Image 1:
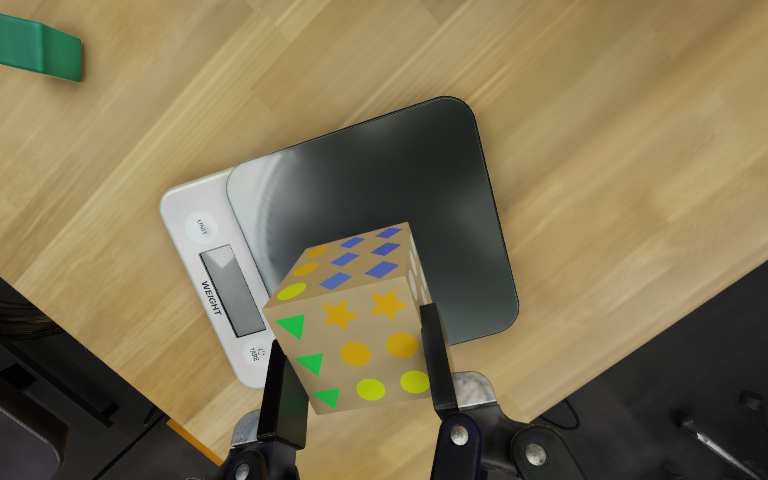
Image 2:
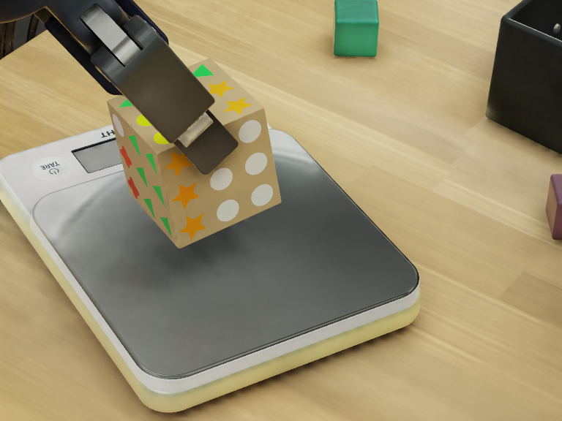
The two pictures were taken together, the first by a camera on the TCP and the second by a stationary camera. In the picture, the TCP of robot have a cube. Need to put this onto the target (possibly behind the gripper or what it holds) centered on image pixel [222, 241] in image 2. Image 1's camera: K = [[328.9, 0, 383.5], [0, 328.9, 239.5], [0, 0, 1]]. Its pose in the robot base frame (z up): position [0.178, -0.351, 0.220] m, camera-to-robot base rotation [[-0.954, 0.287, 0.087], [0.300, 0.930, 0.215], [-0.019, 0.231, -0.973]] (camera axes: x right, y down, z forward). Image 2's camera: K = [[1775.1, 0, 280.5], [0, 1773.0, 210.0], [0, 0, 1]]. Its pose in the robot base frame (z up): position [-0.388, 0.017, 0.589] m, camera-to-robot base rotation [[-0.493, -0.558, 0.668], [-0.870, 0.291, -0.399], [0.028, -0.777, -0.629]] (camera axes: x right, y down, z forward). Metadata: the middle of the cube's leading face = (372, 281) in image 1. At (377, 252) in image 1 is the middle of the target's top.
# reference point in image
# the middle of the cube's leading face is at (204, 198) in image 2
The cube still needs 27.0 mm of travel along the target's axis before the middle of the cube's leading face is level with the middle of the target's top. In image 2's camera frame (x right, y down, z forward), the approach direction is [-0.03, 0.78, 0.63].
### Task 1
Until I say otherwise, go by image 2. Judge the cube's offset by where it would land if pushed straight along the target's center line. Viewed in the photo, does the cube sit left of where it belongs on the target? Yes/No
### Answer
Yes
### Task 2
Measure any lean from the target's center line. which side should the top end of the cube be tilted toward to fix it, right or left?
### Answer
right
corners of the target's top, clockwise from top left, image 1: (214, 170), (468, 85), (526, 327), (305, 386)
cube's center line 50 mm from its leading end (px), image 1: (357, 344)
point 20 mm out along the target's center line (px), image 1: (376, 262)
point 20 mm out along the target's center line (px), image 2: (222, 210)
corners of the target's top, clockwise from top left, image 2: (19, 200), (279, 119), (434, 284), (153, 388)
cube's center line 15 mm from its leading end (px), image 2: (199, 173)
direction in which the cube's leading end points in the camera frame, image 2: [0.14, 0.79, 0.60]
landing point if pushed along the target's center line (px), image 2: (204, 241)
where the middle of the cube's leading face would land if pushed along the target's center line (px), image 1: (374, 265)
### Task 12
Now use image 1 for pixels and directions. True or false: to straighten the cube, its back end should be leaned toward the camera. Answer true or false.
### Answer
true
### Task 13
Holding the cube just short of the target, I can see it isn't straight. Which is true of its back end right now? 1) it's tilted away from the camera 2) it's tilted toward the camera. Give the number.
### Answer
1
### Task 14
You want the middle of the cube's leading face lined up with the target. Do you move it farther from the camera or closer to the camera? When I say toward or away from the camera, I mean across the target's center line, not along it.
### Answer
closer
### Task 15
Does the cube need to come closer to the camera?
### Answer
Yes.
